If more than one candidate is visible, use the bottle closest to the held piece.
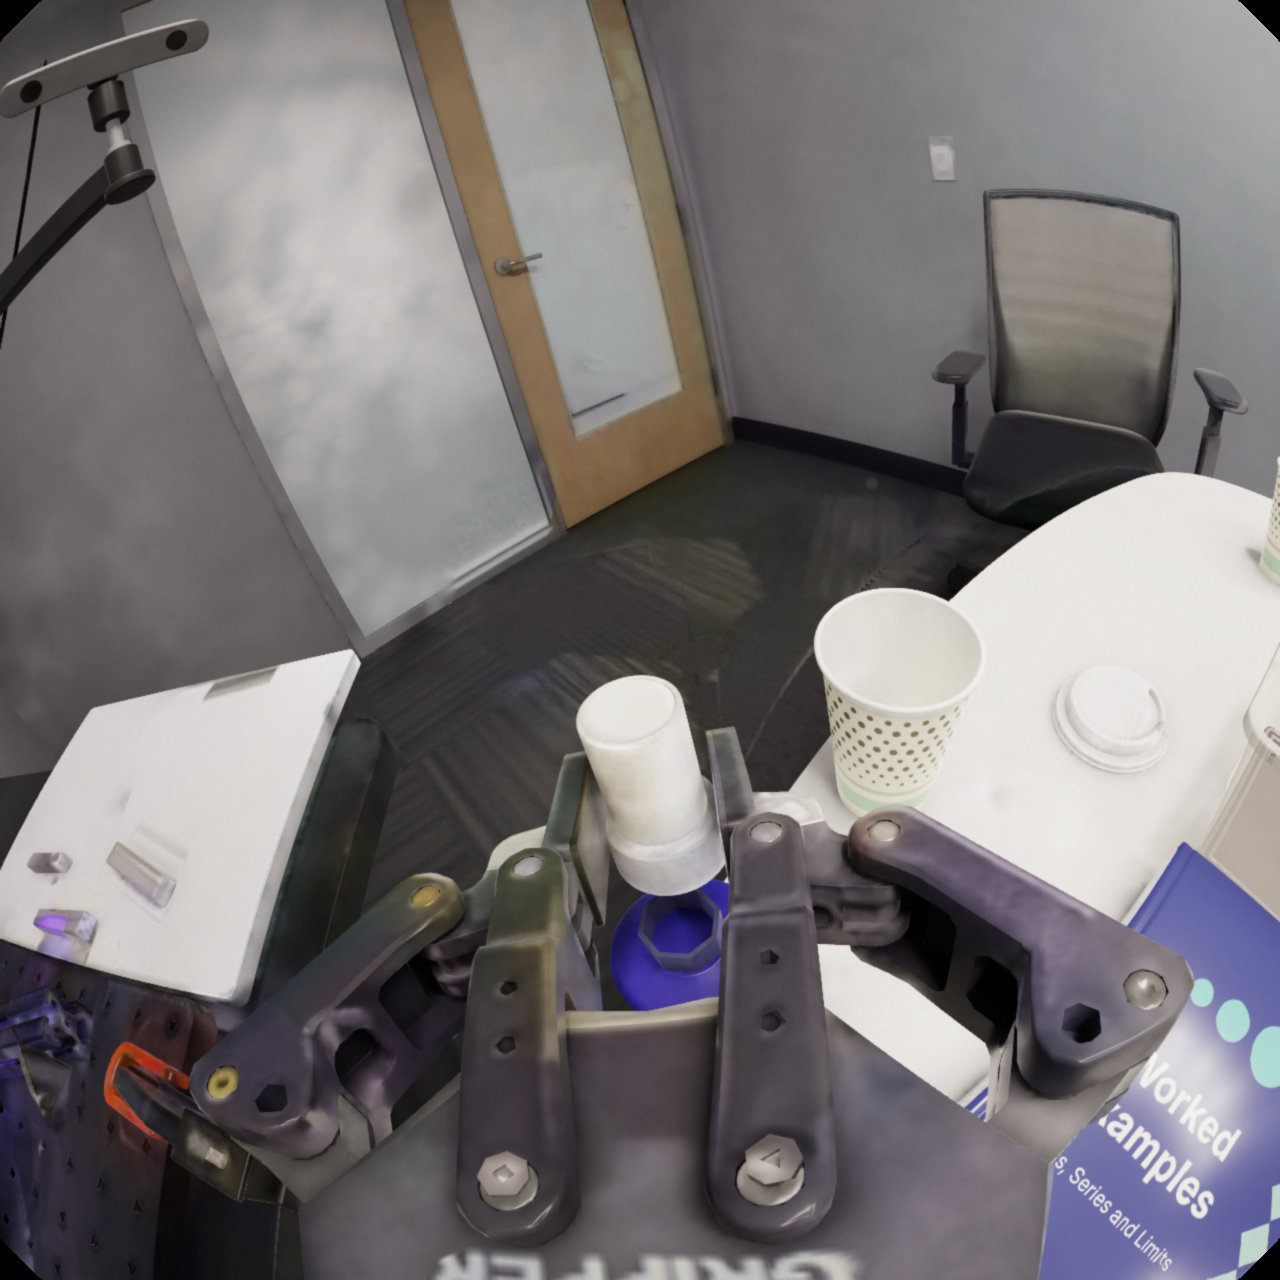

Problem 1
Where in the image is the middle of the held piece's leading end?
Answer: [672, 847]
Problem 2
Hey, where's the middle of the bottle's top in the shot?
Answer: [678, 921]
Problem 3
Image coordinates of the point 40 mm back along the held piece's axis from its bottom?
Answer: [636, 733]
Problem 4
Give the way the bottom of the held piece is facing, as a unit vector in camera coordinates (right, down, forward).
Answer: [0.22, 0.81, 0.55]
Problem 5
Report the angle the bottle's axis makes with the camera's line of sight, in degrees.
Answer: 26 degrees
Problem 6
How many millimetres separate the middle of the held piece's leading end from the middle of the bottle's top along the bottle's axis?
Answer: 25.7 mm
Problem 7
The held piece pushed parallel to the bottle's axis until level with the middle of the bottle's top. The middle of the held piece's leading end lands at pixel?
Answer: [688, 892]
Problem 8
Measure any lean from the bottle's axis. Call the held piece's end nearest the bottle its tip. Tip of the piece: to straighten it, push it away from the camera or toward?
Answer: Away
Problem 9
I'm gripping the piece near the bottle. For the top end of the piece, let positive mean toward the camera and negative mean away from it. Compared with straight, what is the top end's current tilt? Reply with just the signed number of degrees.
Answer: -4
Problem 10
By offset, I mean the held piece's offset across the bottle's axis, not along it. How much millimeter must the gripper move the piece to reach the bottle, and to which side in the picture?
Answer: 5.4 mm to the left
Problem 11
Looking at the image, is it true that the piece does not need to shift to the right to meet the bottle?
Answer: Yes
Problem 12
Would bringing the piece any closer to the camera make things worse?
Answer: No
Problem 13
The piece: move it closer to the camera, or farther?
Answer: Closer
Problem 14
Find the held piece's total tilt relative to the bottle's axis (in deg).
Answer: 5 degrees
